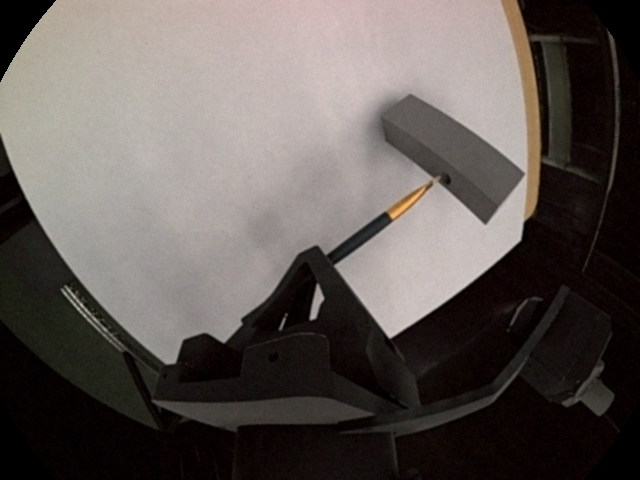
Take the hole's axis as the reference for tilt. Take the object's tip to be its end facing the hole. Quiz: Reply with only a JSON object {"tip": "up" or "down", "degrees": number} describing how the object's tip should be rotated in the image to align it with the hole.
{"tip": "up", "degrees": 4}

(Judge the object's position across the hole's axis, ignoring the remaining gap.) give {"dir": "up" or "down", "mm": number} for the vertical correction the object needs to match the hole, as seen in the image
{"dir": "down", "mm": 3}

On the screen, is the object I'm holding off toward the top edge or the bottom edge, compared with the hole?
top

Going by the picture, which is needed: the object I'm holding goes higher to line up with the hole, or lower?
lower
